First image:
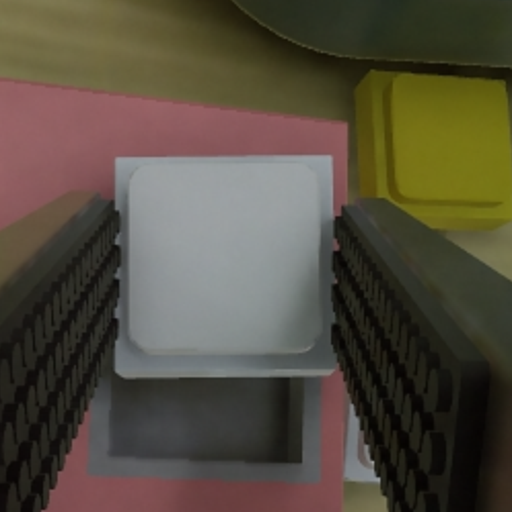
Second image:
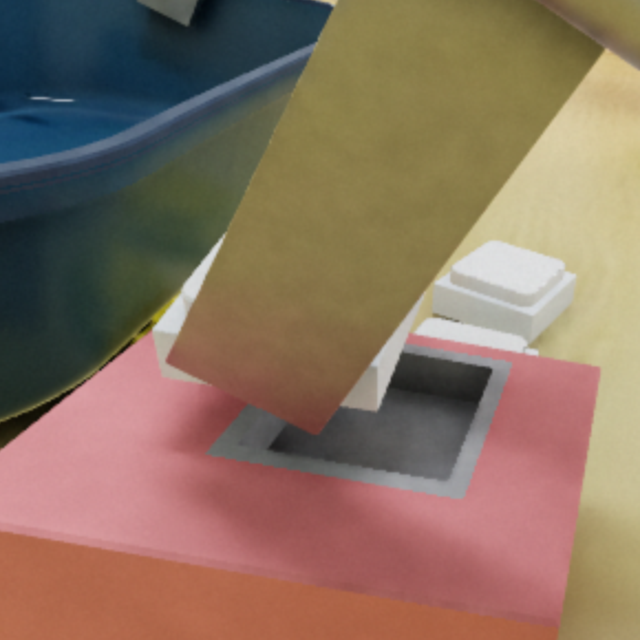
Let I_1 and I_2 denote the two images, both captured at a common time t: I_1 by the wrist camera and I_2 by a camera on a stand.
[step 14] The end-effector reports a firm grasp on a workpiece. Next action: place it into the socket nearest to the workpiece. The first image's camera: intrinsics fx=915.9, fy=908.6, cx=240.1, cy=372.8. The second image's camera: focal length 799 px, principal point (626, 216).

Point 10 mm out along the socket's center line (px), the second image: (382, 351)
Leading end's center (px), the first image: (225, 275)
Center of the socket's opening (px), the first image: (210, 363)
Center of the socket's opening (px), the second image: (379, 402)
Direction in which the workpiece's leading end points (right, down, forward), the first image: [-0.01, 0.10, 0.99]
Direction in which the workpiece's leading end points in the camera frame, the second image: [-0.18, 0.81, 0.56]
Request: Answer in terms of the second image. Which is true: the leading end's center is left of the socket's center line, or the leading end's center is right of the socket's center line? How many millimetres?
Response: Left, 11 mm
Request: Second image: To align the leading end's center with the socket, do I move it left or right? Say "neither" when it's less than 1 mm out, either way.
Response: Right
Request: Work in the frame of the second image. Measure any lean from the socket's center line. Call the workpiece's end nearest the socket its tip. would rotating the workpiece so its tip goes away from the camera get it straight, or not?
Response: no
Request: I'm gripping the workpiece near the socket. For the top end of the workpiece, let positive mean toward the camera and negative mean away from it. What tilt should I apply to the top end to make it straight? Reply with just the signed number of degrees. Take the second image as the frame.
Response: -13.2
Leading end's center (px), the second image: (310, 323)
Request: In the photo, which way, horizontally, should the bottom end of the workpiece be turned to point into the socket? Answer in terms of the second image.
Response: Left
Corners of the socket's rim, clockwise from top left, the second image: (324, 338), (493, 368), (448, 482), (236, 444)
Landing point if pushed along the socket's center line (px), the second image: (308, 393)
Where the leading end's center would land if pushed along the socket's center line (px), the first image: (207, 293)
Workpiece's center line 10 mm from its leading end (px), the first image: (224, 261)
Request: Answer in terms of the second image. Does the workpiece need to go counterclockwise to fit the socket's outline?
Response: No
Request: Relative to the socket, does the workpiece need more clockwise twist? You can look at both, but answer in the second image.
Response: Yes.
